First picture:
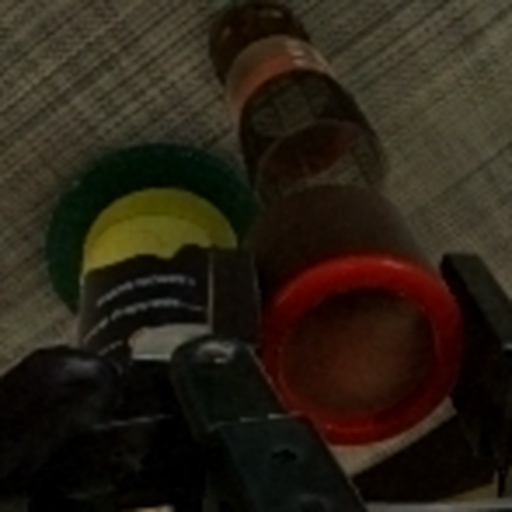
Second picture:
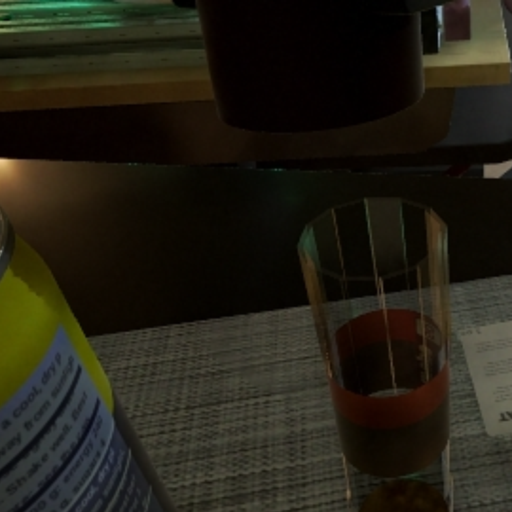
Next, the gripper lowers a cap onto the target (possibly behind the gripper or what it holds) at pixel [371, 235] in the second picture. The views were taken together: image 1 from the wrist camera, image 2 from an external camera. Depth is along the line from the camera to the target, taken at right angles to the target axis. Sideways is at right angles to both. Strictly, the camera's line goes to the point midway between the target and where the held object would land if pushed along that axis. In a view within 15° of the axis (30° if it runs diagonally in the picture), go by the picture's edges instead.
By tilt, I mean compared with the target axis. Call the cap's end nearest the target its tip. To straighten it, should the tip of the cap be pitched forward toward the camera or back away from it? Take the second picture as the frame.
The tip should be pitched back away from the camera.
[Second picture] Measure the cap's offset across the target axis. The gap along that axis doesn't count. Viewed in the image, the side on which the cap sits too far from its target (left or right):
Left
